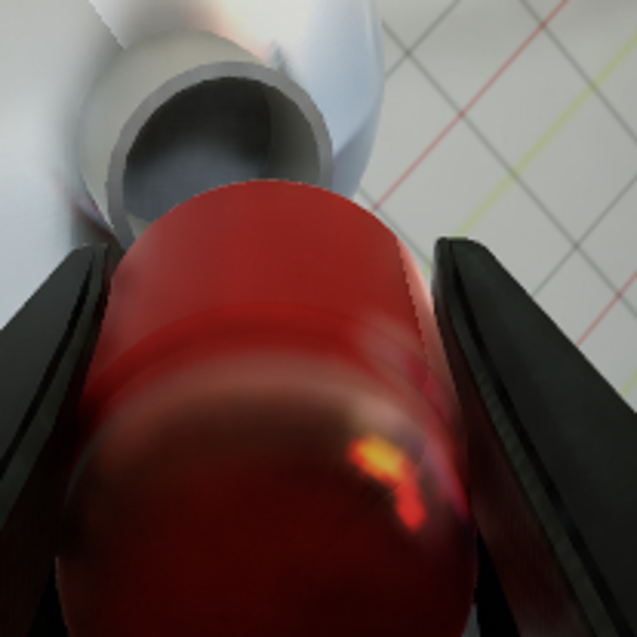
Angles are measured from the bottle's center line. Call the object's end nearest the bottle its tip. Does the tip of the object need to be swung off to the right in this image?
No.

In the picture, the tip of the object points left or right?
right

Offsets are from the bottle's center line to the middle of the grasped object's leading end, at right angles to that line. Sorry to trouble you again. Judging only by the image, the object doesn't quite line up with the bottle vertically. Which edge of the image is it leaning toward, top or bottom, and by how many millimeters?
Bottom, 9.7 mm

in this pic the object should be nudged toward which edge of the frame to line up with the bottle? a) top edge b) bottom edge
a

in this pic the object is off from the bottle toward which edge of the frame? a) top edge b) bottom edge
b

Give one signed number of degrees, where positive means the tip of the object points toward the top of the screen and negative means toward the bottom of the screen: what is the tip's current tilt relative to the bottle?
4
